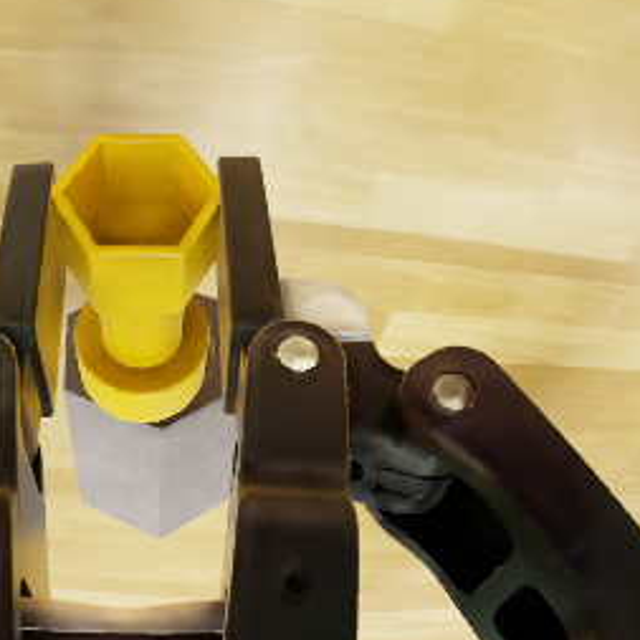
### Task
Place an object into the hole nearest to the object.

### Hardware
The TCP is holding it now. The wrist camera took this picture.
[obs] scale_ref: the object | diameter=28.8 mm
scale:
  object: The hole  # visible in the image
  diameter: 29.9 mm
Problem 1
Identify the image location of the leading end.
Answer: [142, 365]
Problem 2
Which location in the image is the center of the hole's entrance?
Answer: [155, 346]
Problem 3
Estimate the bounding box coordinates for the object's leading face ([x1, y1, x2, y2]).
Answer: [80, 311, 204, 423]
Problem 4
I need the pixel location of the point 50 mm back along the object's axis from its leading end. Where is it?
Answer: [139, 244]
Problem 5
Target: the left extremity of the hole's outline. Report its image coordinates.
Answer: [95, 347]
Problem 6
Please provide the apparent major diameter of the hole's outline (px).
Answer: 118 px
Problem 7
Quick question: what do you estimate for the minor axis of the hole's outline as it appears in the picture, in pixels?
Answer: 88 px
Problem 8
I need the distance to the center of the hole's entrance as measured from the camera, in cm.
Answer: 18.4 cm
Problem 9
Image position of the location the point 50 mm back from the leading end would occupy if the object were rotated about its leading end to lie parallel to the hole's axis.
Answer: [136, 190]
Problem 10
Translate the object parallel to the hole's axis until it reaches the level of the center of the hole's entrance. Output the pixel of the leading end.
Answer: [143, 385]
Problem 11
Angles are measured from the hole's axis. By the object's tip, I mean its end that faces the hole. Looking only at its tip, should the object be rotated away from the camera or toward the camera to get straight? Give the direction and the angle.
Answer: Toward the camera, 16°
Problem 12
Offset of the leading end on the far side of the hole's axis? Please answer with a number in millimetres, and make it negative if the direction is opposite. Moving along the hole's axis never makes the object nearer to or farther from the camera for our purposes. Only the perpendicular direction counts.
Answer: -12.5
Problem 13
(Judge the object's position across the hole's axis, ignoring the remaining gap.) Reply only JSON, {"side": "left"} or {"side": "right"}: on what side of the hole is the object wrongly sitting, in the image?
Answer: {"side": "left"}
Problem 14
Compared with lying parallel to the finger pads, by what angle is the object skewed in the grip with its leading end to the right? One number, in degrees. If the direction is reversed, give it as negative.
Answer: -2
